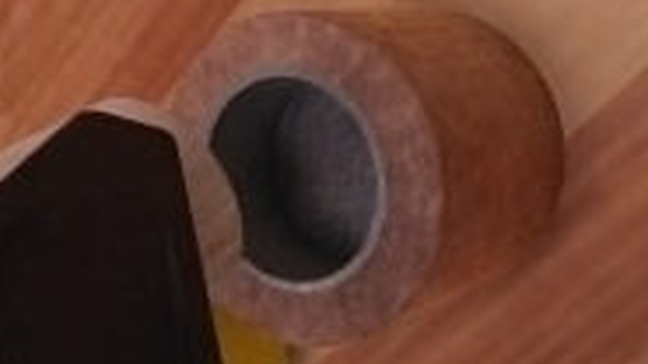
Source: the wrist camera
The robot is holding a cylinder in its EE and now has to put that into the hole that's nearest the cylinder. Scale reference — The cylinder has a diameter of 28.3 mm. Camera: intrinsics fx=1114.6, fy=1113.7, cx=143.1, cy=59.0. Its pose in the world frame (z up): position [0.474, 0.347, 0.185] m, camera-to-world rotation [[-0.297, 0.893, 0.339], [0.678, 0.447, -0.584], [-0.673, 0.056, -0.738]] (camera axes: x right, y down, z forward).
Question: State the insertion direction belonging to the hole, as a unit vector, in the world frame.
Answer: [0.00, 0.00, -1.00]
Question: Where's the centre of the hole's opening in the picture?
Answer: (286, 179)
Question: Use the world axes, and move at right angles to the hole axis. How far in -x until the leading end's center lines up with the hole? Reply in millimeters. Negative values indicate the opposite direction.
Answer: -1.0
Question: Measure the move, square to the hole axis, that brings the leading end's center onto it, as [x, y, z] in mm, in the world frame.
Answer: [1.0, 0.0, 0.0]
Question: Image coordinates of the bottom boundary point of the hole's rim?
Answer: (311, 282)
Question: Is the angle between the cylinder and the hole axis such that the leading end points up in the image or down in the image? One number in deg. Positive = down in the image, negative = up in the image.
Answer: -14
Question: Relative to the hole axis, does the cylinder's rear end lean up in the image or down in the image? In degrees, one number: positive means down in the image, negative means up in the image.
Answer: 14
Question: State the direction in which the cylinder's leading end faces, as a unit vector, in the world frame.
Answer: [-0.21, -0.13, -0.97]
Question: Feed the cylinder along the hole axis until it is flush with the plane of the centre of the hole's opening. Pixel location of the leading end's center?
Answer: (288, 173)
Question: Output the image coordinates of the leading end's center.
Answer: (149, 205)
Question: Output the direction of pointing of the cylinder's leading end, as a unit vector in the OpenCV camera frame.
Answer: [0.62, -0.30, 0.72]
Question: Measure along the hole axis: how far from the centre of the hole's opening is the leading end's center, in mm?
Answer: 29.8 mm
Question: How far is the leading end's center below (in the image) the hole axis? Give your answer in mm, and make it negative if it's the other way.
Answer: -0.7
